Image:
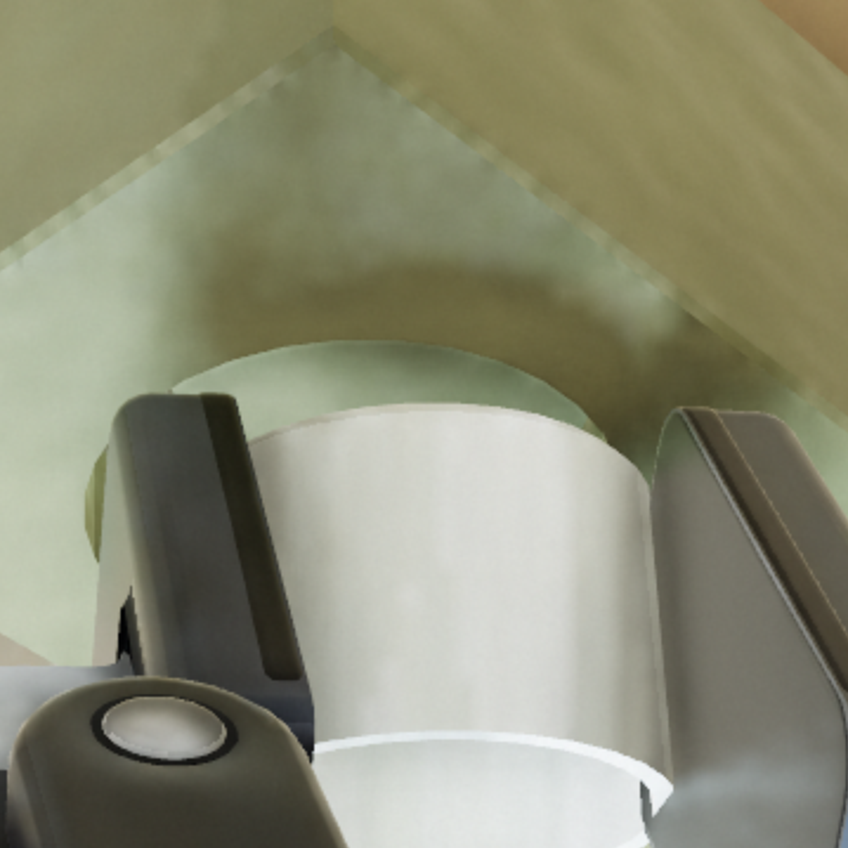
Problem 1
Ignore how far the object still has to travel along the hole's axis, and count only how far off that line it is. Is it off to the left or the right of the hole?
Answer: right

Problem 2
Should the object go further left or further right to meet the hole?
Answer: left

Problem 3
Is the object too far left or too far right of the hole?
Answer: right

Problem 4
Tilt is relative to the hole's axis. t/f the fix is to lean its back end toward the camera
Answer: true

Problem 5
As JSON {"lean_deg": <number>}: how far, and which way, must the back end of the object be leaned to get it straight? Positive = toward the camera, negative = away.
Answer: {"lean_deg": 13}

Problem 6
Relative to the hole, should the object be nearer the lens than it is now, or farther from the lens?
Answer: Farther

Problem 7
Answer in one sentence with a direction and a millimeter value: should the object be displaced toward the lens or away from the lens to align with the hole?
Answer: It should be displaced 9.7 mm away from the lens.

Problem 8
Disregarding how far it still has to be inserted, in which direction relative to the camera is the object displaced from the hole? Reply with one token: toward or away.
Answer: toward
